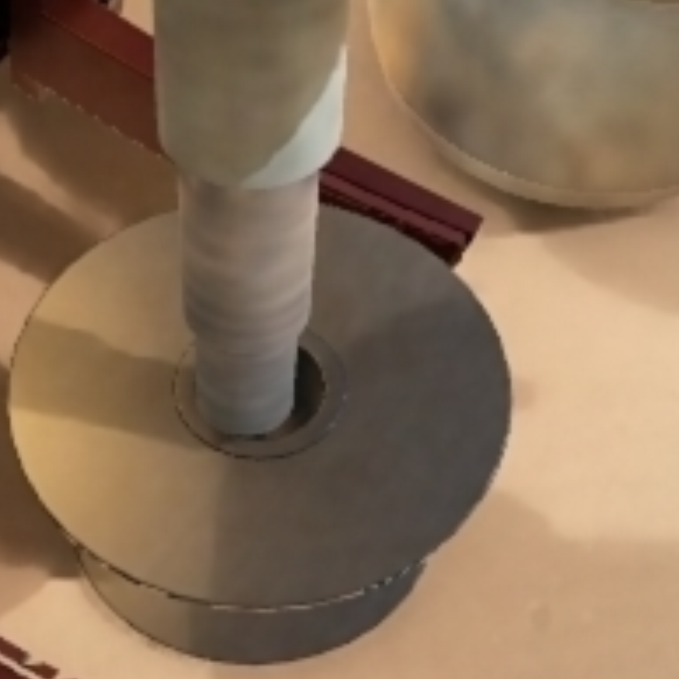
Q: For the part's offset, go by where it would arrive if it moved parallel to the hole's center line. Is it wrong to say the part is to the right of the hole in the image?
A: Yes

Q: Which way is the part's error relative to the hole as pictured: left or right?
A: Left

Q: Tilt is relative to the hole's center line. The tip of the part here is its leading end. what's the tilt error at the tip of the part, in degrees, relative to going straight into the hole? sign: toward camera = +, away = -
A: +12°

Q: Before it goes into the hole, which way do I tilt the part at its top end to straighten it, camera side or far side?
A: Camera side

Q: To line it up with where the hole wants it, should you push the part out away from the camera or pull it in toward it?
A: Push out
